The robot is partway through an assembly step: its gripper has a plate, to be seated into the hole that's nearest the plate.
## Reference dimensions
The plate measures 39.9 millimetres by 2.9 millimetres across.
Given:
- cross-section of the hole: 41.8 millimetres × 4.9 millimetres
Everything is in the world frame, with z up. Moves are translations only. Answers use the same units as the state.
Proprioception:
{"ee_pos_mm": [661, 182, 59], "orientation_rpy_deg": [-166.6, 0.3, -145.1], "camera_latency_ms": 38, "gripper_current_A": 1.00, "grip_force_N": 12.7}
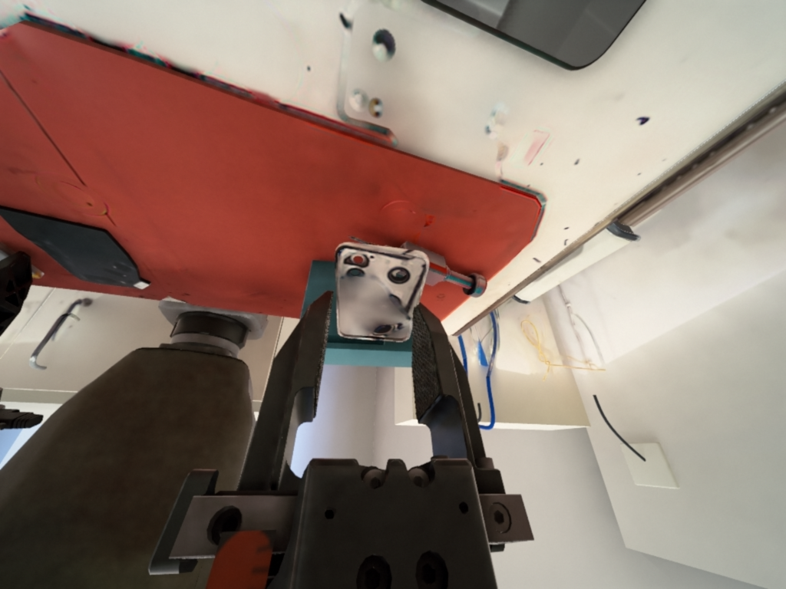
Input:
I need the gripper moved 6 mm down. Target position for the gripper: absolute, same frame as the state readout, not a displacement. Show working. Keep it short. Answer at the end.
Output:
Now at [661, 182, 59]
Move by [0, 0, -6]
x: 661 + 0 = 661
y: 182 + 0 = 182
z: 59 - 6 = 53
So: [661, 182, 53]
